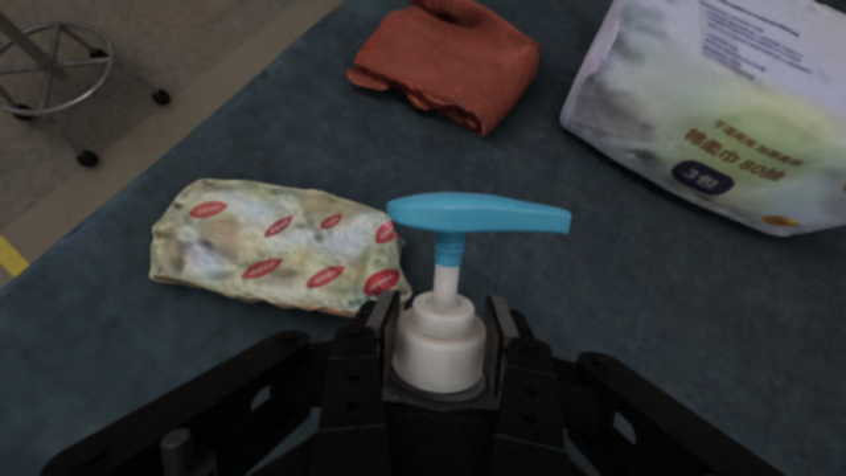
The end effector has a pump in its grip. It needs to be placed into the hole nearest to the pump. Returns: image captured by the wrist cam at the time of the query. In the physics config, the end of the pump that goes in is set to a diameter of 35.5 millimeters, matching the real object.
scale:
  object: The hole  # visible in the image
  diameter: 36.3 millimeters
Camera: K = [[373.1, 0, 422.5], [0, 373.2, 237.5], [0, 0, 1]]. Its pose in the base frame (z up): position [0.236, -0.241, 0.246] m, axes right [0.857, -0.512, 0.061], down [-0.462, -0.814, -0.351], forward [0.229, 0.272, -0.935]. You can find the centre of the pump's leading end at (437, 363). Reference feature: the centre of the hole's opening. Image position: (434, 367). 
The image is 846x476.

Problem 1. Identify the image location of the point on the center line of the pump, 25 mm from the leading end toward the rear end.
(443, 307)

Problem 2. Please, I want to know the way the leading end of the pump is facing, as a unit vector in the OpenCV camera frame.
[-0.08, 0.96, 0.26]

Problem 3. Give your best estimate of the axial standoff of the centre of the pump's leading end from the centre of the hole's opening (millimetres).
5.3

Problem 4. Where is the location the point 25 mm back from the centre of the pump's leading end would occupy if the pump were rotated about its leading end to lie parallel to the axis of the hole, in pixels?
(451, 306)

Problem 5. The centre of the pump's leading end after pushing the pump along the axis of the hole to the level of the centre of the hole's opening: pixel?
(434, 375)

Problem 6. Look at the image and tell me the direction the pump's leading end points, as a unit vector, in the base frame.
[-0.45, -0.67, -0.59]

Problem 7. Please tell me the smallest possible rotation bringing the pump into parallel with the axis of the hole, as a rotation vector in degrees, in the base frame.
[0, 6, -6]

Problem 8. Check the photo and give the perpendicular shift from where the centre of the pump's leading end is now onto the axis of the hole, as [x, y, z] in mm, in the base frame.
[1.9, 2.8, -5.3]

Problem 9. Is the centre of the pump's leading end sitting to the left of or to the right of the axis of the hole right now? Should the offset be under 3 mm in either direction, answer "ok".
ok

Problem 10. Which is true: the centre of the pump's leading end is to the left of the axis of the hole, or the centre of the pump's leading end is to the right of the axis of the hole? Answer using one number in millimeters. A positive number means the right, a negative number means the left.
+1.1

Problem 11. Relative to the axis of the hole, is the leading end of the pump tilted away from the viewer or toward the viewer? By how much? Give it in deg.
4.8° away

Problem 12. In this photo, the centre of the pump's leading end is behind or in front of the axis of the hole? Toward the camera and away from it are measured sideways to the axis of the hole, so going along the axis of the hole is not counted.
In front

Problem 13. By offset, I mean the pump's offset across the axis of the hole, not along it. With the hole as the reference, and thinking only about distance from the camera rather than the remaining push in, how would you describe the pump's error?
Closer to the camera than the target
